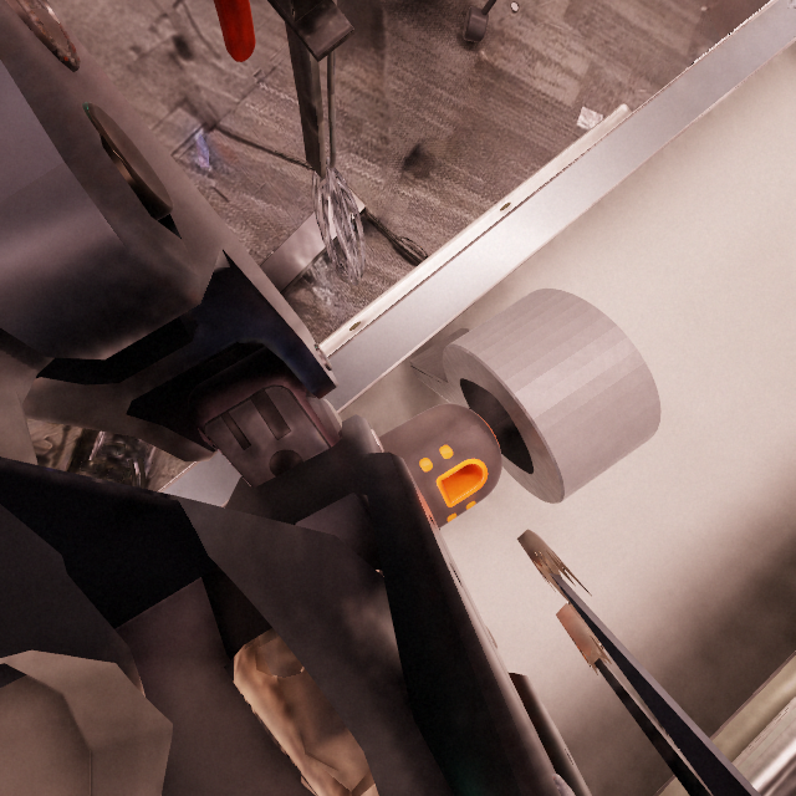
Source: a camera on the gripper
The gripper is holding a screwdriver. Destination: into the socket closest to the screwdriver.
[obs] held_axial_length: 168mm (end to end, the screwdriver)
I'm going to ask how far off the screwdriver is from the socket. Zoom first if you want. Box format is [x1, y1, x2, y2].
[400, 340, 570, 510]
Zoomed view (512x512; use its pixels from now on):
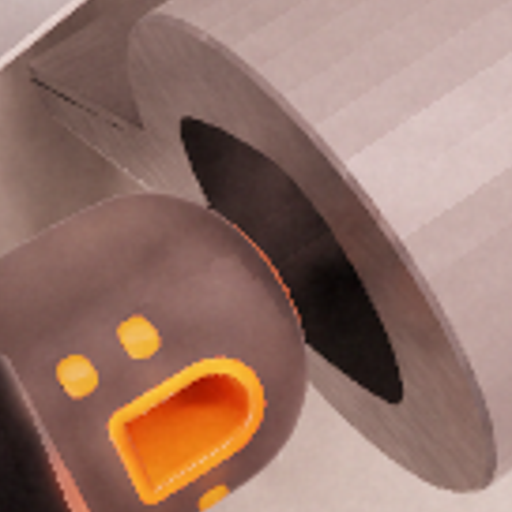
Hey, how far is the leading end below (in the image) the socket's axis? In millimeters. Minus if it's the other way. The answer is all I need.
0.6
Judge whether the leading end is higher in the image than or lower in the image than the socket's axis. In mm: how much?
lower, 0.6 mm
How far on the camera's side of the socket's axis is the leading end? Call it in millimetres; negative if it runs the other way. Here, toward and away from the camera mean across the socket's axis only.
3.1
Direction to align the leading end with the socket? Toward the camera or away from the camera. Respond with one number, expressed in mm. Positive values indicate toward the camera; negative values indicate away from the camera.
-3.1
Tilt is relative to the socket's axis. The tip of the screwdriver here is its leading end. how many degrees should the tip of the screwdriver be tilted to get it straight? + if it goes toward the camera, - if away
+6.7°
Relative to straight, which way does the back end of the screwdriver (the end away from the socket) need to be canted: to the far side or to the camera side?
Far side
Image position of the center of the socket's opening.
[283, 255]
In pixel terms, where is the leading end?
[264, 276]
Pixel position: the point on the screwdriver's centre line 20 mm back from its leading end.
[105, 376]
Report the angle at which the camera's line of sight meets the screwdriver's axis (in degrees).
69.4°
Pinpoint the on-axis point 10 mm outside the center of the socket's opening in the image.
[207, 306]
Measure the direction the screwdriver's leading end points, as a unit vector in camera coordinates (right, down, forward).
[0.85, -0.49, 0.21]
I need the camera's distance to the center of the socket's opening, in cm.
12.7 cm
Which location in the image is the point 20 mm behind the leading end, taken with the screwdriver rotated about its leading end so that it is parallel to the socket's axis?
[104, 381]
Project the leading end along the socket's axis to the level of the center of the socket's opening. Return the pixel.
[294, 256]
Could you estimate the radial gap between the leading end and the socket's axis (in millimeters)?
3.2 mm
